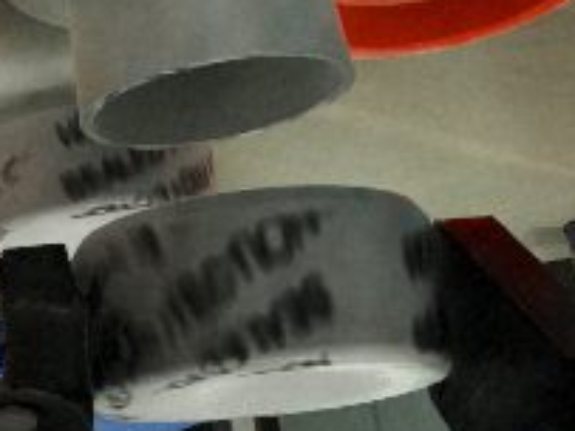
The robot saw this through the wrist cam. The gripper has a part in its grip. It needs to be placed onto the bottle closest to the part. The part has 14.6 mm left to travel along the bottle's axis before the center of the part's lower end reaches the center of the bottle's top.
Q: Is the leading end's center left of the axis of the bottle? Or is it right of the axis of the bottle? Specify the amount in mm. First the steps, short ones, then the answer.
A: Leading end at (247, 230), bottle at (217, 104)
Gap along the axis ≈ 14.6 mm
Pushed straight on, it lands at (222, 103)
Its miss has a component of 5.0 px right
Scale that way ≈ 9.1 px/mm
Offset = 5.0 / 9.1 = 0.5 mm
=> Right, 0.5 mm
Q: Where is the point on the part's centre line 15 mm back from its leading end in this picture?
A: (265, 370)
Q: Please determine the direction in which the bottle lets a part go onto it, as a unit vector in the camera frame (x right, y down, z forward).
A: [-0.15, -0.94, 0.31]
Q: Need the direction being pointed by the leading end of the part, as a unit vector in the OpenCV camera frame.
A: [-0.08, -0.95, 0.31]
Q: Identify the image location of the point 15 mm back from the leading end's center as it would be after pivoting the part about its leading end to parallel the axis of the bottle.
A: (274, 368)
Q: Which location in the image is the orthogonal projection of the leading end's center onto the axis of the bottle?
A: (242, 231)
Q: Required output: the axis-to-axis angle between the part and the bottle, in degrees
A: 4°
